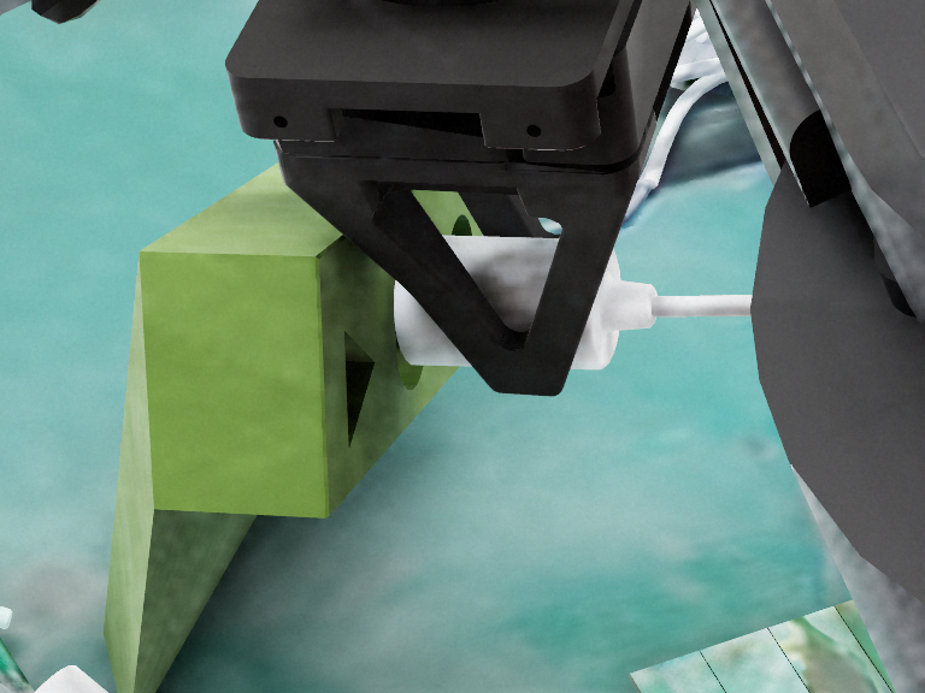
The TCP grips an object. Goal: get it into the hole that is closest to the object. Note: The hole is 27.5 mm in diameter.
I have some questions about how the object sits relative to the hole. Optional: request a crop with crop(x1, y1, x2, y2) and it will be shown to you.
crop(340, 140, 860, 660)
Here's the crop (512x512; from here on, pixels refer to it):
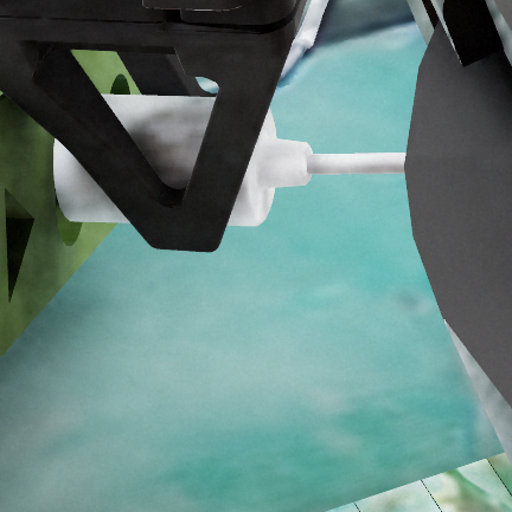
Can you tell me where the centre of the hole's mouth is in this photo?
[71, 181]
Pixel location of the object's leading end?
[73, 157]
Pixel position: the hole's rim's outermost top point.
[73, 116]
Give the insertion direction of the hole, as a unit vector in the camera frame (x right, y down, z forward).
[-0.97, -0.04, 0.23]
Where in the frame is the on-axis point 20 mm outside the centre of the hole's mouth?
[163, 184]
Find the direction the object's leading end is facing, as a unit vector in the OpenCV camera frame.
[-0.95, -0.03, 0.30]
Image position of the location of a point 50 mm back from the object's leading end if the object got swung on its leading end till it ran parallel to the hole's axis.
[310, 165]
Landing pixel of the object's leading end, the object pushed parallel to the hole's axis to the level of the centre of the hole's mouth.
[64, 157]
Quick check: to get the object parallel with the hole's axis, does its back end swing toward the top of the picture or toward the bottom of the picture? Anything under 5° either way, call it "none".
none
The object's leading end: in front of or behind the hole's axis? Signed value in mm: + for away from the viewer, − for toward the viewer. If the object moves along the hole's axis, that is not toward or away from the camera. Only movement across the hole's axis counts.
-7.0
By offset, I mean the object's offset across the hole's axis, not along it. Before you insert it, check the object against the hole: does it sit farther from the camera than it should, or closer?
Closer
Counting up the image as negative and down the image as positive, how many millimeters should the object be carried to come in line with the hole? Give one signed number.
+5.1 mm
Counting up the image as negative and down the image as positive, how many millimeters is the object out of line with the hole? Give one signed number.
-5.1 mm
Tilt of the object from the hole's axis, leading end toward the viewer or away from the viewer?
away
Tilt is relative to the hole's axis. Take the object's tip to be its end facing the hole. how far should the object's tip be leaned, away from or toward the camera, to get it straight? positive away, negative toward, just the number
-4°
